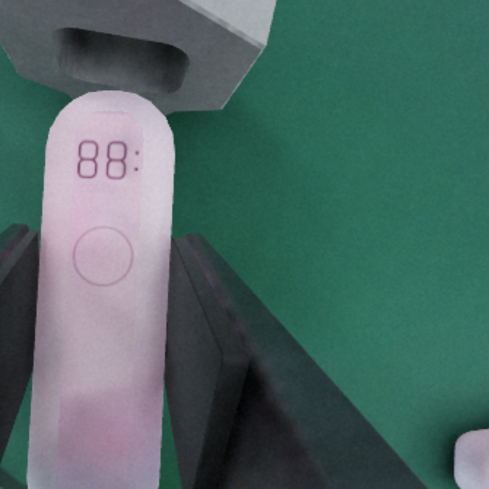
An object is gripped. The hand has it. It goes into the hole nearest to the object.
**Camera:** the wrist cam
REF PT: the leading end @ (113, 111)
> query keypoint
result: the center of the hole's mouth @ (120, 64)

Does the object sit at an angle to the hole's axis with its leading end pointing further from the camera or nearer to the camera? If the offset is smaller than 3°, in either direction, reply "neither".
further

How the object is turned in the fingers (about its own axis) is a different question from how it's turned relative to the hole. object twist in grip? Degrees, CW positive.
-2.3°

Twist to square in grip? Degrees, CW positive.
+2.3°

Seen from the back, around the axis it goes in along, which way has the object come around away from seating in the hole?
Counterclockwise

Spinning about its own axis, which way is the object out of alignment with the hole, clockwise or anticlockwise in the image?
It's out anticlockwise.

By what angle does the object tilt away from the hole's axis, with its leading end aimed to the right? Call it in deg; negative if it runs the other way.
-5.3
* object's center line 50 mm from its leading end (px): (103, 311)
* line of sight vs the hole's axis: 67.7°
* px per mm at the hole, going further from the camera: 1.9
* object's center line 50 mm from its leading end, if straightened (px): (84, 308)
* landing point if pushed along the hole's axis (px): (120, 65)
